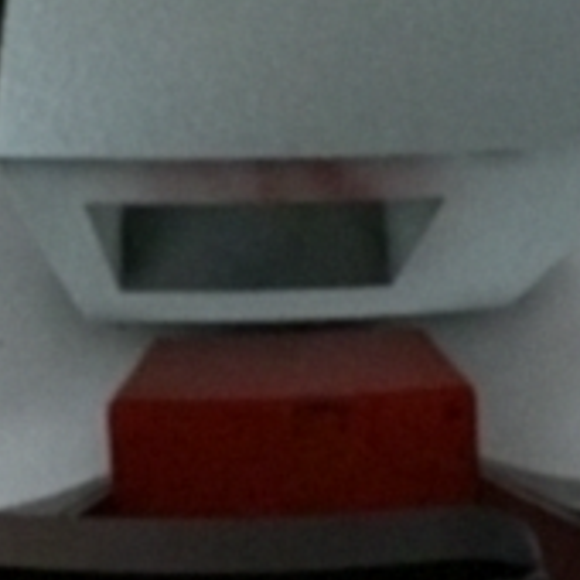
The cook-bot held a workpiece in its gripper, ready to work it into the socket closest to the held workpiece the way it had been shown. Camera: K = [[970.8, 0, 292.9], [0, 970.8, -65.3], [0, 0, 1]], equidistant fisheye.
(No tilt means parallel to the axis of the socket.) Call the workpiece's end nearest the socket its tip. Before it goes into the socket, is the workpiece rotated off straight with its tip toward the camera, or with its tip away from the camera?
It's rotated with its tip toward the camera.

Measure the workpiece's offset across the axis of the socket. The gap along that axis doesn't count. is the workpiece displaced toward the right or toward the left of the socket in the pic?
toward the right
